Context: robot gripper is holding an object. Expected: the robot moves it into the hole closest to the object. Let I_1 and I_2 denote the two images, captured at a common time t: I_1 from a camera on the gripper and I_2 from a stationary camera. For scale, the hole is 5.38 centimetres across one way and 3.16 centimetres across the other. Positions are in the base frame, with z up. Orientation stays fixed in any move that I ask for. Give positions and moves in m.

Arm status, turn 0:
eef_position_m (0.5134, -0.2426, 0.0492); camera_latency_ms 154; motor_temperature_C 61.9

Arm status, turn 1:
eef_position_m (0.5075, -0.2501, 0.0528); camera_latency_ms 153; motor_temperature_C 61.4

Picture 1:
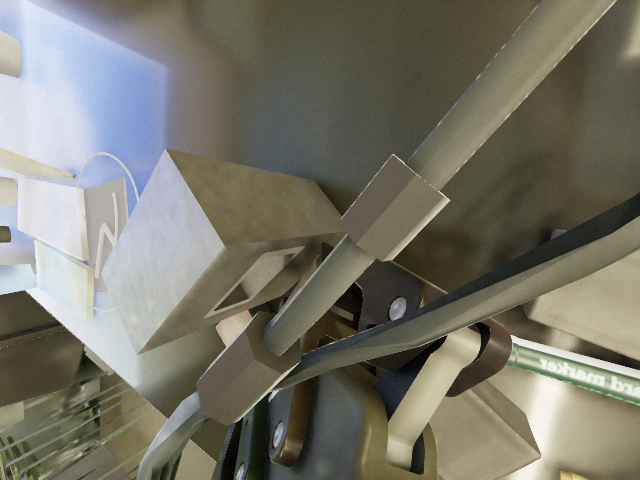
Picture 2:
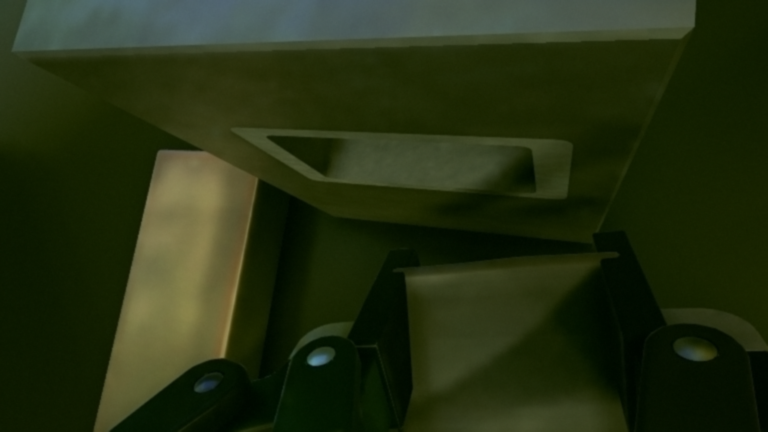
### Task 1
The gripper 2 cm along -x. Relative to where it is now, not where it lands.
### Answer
(-0.0200, 0.0000, 0.0000)
